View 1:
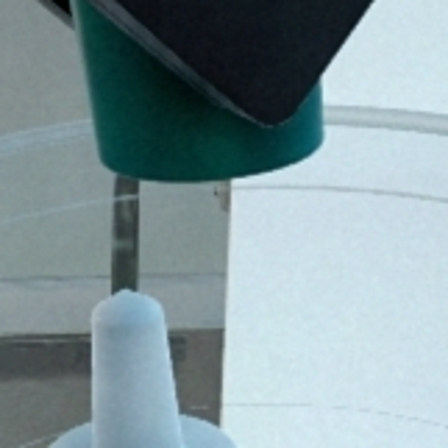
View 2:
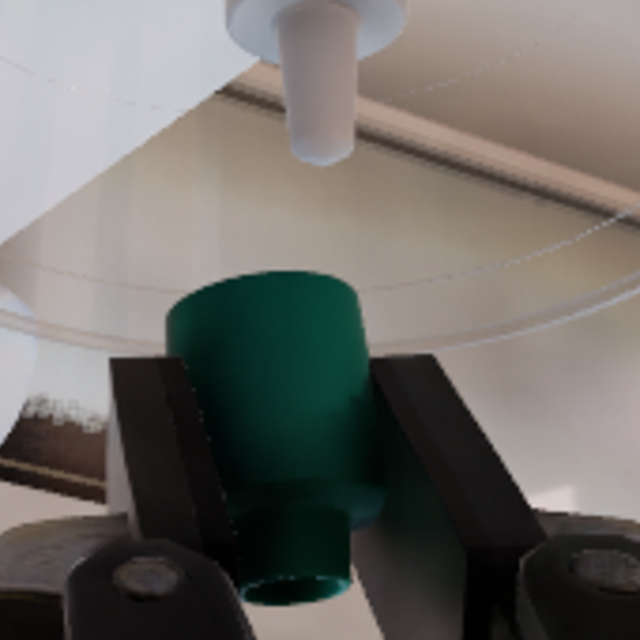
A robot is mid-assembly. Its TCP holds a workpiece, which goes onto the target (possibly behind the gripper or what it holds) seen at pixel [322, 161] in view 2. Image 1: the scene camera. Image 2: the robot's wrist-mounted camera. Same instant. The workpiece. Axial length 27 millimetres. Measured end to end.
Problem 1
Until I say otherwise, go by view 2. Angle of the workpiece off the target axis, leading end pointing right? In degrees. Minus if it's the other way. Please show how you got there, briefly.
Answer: Leading end at [259, 306]
20 mm back along its center line: [282, 511]
If it were straight, that would be at [265, 513]
The difference has a component of 17.4 px right
At about 11.4 px/mm, that's 17.4 / 11.4 = 1.5 mm
Its tail end leans asin(1.5 / 20) = 4° that way, so its leading end points left
Final answer: -4
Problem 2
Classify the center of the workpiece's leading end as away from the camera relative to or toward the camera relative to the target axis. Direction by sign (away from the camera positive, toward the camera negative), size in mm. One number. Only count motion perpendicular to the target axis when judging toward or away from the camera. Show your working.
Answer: View 2: leading end at [259, 306], target at [322, 161]
View 1: leading end at [211, 152], target at [125, 295]
Let g be the gap along the axis, d the offset away from view 2's camera, and s the offset to the right in view 2
s ≈ -6.4 mm
In view 2 it looks 13.5 mm out along the axis: 0.89 g + 0.46 d + 0.01 s = 13.5
In view 1 it looks 7.6 mm across the axis (right is positive): 0.85 d - 0.53 s = 7.6
Solving: g = 12.7 mm, d = 5.0 mm
Final answer: 5.0
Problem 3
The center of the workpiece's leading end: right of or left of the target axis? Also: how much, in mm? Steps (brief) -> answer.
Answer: Leading end at [259, 306], target at [322, 161]
Gap along the axis ≈ 12.7 mm
Pushed straight on, it lands at [256, 186]
Its miss has a component of 67.0 px left
Scale that way ≈ 10.54 px/mm
Offset = 67.0 / 10.54 = 6.4 mm
Final answer: left, 6.4 mm
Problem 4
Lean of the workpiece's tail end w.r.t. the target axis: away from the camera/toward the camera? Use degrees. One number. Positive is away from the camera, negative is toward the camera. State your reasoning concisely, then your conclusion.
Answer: If it were straight, the workpiece would be seen about 67° from end-on
It's seen about 66° from end-on
Its tail end leans 67 - 66 = 1° toward the camera, so its leading end points away from the camera
Final answer: -1
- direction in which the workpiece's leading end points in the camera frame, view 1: [0.11, 0.84, 0.53]
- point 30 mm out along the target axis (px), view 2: [337, 466]
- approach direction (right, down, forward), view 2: [0.07, -0.87, 0.48]
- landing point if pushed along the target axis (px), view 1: [218, 302]
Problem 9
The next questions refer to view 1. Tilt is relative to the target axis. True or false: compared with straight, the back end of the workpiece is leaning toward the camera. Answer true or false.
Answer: false
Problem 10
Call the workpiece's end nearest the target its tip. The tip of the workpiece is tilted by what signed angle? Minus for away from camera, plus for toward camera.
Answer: +3°
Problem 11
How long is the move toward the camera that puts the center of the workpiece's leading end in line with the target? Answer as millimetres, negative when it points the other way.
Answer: -2.6
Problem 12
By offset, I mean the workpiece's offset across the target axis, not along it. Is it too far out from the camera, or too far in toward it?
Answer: Too far in toward the camera, 2.6 mm.
